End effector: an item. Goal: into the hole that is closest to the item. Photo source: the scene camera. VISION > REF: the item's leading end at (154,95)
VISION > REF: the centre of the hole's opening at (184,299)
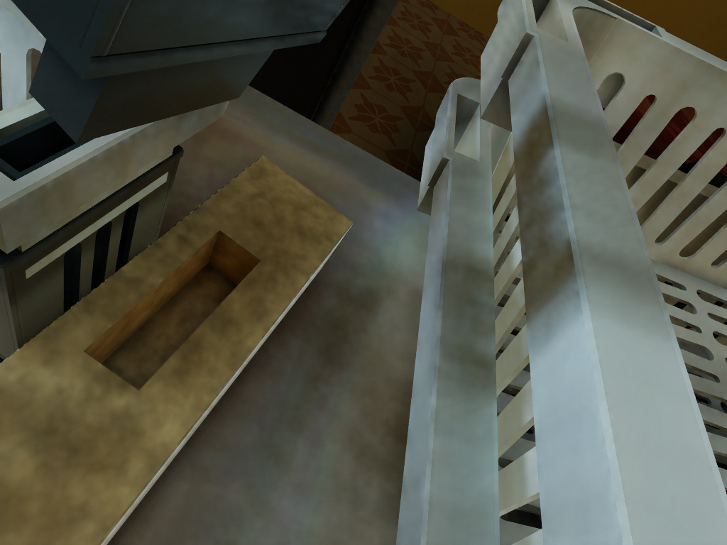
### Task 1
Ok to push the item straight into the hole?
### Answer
No. Tilt the item's tail end 16° left, pivoting on its bottom. Twist it 5° counterclockwise, as seen from its tail end. Move the item 15 mm right. Then guide it straight in.
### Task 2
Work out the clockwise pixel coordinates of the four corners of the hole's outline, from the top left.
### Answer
(83,351), (219,230), (261,260), (138,390)
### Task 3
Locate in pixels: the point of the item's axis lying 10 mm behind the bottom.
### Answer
(179,52)
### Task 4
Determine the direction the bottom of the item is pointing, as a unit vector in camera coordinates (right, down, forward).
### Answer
[-0.66, 0.46, 0.59]
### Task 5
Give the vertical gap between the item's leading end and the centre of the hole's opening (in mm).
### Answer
69
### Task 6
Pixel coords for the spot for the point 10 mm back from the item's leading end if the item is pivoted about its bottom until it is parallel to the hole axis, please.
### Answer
(161,44)
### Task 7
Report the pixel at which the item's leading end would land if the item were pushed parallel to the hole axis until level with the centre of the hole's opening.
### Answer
(130,290)
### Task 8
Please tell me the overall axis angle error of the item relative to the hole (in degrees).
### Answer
16
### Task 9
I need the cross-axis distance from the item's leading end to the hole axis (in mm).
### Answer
15
